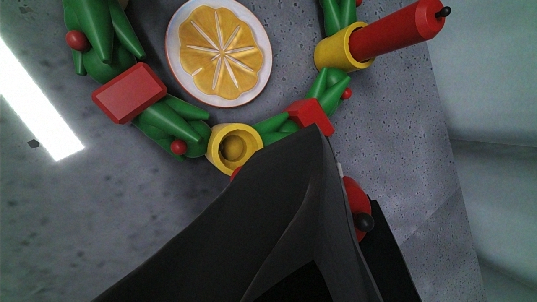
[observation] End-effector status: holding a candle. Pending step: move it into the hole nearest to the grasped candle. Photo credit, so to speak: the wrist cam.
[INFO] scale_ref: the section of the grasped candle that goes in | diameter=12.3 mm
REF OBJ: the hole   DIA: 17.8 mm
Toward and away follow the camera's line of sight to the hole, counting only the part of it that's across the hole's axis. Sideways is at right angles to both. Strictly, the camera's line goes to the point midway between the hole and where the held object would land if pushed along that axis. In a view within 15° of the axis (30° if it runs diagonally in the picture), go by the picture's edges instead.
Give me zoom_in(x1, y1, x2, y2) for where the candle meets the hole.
zoom_in(160, 120, 310, 270)
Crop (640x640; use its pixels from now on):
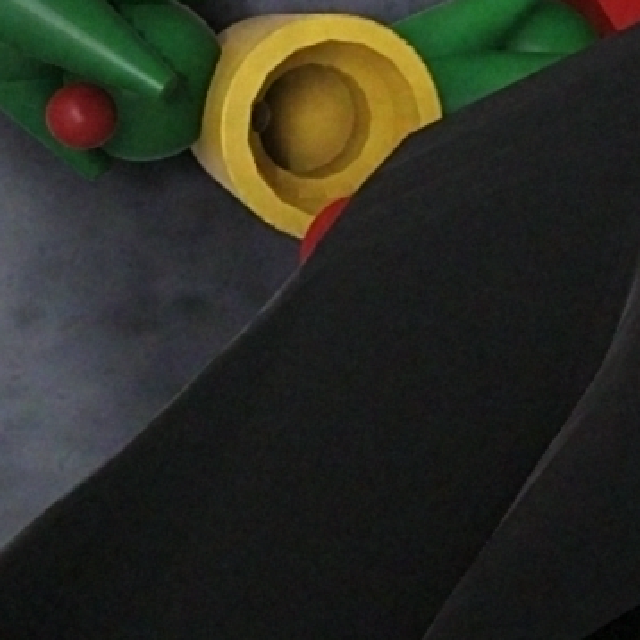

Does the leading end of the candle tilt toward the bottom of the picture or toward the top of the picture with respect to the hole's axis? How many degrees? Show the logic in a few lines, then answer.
Leading end at (354, 253)
10 mm back along its center line: (392, 267)
If it were straight, that would be at (386, 277)
The difference has a component of 11.3 px toward the top of the picture
At about 10.97 px/mm, that's 11.3 / 10.97 = 1.0 mm
Its back end leans asin(1.0 / 10) = 6° that way, so its leading end points toward the bottom of the picture
So: 6° down

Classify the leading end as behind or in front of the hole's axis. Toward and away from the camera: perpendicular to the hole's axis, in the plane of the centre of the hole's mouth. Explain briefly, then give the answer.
Leading end at (354, 253), hole at (337, 129)
Gap along the axis ≈ 5.4 mm
Pushed straight in, it lands at (338, 242)
Its miss has a component of 55.5 px away from the viewer
Scale that way ≈ 9.0 px/mm
Offset = 55.5 / 9.0 = 6.2 mm
So: behind

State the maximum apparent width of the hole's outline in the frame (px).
177

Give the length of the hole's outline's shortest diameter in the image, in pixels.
168

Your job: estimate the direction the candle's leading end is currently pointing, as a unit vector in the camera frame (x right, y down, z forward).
[-0.45, -0.02, 0.89]

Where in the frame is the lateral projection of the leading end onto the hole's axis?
(352, 134)
